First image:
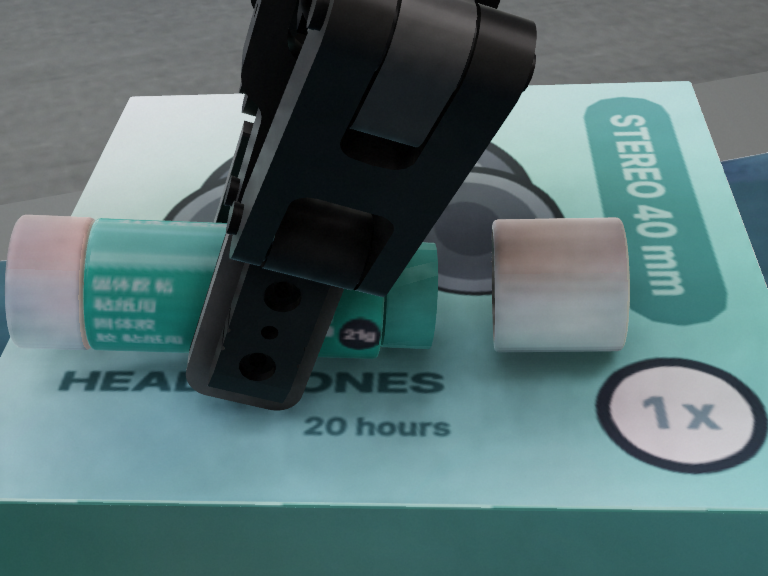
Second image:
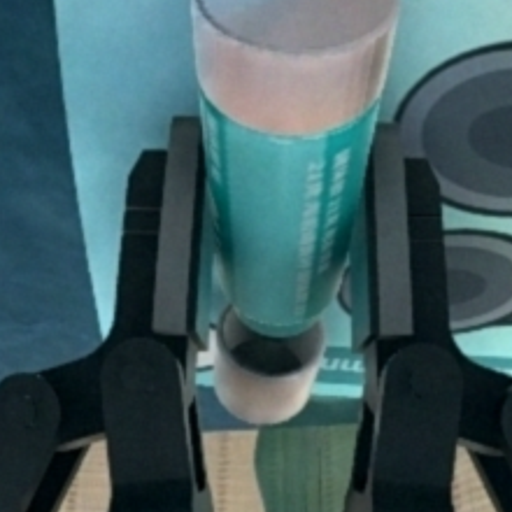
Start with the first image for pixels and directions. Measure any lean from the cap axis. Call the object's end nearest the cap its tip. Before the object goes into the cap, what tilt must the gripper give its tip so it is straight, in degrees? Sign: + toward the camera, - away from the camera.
+8°
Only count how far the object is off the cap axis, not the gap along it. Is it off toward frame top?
No
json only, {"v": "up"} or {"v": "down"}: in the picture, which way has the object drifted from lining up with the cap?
{"v": "down"}
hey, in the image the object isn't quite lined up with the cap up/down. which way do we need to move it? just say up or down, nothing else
up
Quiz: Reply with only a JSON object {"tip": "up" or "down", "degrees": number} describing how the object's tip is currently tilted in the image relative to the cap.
{"tip": "down", "degrees": 3}
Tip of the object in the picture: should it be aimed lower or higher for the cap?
higher
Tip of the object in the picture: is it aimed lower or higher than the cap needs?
lower
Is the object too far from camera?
Yes
